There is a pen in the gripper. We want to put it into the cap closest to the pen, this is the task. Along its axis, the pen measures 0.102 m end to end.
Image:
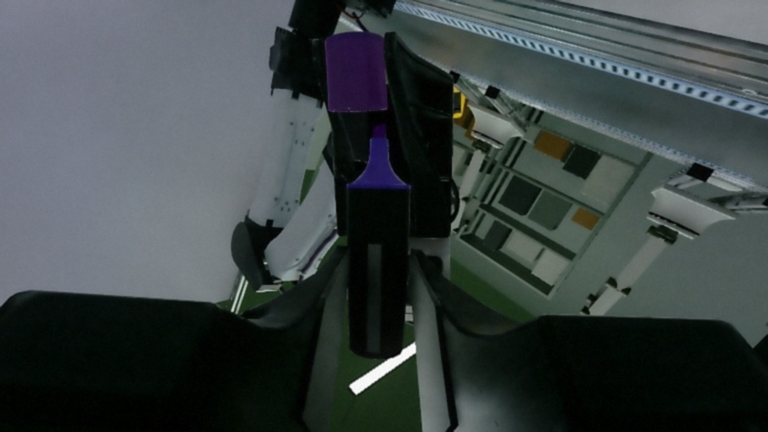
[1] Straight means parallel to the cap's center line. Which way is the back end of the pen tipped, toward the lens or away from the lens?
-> Toward the lens
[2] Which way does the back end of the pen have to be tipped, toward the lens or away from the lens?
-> Away from the lens
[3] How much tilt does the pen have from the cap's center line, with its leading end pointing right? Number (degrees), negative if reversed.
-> 3
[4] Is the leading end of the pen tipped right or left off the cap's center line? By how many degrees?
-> Right, 3°
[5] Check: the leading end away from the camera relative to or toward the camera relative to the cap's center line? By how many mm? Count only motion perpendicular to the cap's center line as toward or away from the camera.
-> Hard to tell from this view: probably between 18 mm toward and 1 mm away. I'd look again from closer, or from another side.
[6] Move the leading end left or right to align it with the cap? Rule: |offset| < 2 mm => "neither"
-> Left
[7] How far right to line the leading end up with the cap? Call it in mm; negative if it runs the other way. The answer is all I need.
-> -9
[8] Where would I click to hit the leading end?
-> [379, 123]
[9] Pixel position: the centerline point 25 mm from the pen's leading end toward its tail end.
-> [378, 182]
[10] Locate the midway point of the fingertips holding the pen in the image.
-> [378, 242]
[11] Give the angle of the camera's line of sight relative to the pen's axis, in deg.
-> 79°
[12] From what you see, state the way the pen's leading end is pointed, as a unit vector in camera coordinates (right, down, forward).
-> [0.02, -1.00, -0.07]
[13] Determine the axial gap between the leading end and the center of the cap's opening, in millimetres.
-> 7 mm
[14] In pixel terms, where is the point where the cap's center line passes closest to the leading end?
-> [358, 125]
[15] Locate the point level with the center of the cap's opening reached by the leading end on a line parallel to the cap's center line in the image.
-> [379, 106]
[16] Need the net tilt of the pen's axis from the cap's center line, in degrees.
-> 8°
